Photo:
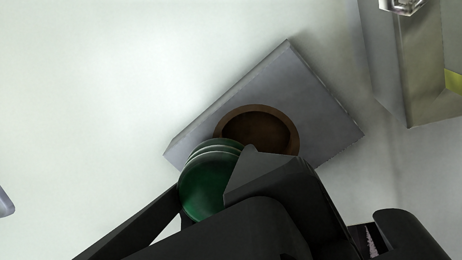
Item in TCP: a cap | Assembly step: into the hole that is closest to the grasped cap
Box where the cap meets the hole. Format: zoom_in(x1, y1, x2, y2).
zoom_in(100, 10, 350, 260)
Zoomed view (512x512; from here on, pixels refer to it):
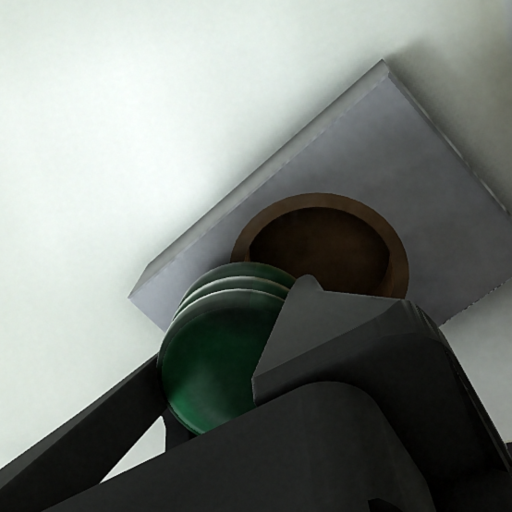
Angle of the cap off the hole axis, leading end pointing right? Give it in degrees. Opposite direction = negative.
-2
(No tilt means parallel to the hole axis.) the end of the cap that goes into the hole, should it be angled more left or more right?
right
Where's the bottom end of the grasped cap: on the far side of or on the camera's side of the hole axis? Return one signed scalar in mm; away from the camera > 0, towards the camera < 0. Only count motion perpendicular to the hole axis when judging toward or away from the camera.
12.3
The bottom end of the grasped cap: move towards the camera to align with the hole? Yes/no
yes
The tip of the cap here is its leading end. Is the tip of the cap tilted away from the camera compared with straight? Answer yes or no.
yes
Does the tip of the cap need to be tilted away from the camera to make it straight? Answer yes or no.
no
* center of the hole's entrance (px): (317, 277)
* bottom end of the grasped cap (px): (248, 328)
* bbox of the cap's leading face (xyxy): [176, 260, 321, 390]
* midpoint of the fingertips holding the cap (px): (248, 333)
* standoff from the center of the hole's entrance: 7.0 mm
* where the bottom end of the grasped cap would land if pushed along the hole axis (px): (252, 313)
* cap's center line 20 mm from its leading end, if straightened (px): (237, 379)
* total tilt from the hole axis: 5°
